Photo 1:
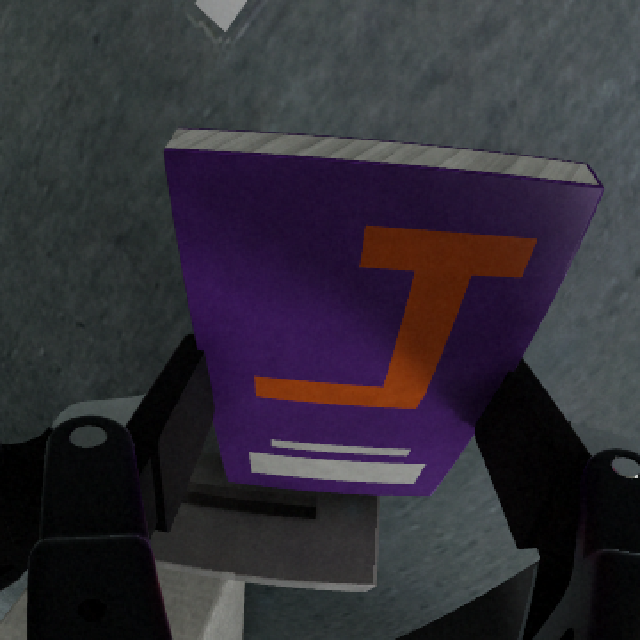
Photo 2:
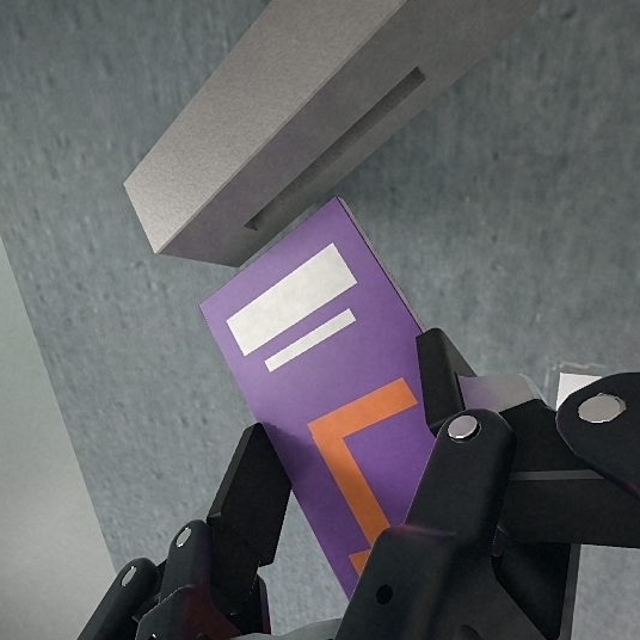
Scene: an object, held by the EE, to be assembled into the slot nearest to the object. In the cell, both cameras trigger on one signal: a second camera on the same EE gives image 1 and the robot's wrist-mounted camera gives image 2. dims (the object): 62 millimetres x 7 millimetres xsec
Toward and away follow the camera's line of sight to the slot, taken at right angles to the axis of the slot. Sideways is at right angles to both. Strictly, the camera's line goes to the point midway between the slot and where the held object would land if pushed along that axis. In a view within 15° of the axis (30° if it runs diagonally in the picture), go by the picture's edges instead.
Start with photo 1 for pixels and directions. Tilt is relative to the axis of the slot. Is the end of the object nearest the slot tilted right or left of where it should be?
left

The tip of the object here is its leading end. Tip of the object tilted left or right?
Left

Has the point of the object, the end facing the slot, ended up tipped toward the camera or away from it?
Toward the camera
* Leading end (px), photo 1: (330, 482)
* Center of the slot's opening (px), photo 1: (217, 497)
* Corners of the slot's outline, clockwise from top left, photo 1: (128, 470), (317, 496), (315, 519), (122, 490)
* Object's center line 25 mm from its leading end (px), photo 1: (338, 448)
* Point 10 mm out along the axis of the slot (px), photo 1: (212, 488)
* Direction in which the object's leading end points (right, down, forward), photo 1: [-0.02, 0.79, 0.62]
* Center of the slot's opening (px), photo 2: (326, 159)
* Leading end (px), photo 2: (264, 256)
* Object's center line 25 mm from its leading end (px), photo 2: (301, 321)
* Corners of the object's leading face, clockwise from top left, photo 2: (197, 305), (335, 195), (344, 199), (209, 304)
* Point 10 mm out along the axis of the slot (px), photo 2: (343, 185)
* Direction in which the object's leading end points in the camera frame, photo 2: [-0.47, -0.86, 0.21]
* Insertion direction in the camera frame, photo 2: [-0.44, -0.85, 0.30]
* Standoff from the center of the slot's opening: 7.7 mm
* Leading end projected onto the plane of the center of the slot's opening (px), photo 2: (254, 238)
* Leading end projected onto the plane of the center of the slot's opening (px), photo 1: (329, 489)

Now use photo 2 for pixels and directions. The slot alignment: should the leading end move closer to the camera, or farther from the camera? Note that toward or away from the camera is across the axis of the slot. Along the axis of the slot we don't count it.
Closer

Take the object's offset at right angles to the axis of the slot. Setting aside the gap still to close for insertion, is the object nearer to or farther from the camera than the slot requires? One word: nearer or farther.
farther
